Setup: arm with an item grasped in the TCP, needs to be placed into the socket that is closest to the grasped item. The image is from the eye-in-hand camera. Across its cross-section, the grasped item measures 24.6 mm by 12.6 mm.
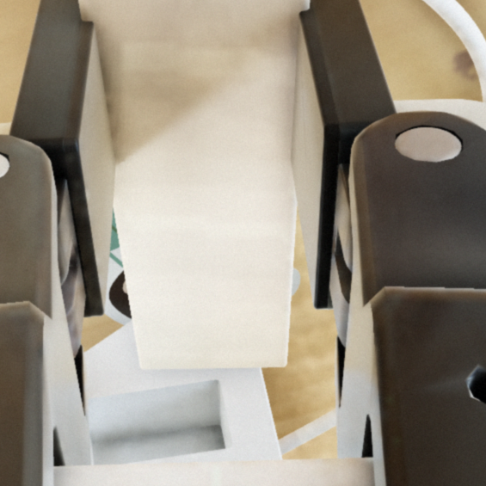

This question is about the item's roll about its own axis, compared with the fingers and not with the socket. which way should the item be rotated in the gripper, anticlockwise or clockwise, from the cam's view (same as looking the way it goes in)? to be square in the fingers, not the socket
anticlockwise

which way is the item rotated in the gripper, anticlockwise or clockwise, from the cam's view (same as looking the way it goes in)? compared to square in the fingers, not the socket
clockwise

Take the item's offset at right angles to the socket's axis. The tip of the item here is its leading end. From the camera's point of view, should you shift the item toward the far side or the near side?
The near side

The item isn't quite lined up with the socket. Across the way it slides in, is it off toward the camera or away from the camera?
away

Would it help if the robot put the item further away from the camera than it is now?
No

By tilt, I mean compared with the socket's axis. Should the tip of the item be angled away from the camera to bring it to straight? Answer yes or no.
yes

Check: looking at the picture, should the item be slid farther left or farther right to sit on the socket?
Farther left

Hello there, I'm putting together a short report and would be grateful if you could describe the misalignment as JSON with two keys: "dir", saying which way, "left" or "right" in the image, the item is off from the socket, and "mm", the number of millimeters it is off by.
{"dir": "right", "mm": 12}

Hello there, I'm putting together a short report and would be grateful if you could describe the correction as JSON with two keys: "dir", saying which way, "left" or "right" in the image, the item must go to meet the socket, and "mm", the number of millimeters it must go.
{"dir": "left", "mm": 12}

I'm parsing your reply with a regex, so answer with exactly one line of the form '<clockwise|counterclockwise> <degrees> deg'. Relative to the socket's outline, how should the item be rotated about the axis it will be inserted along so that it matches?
counterclockwise 9 deg
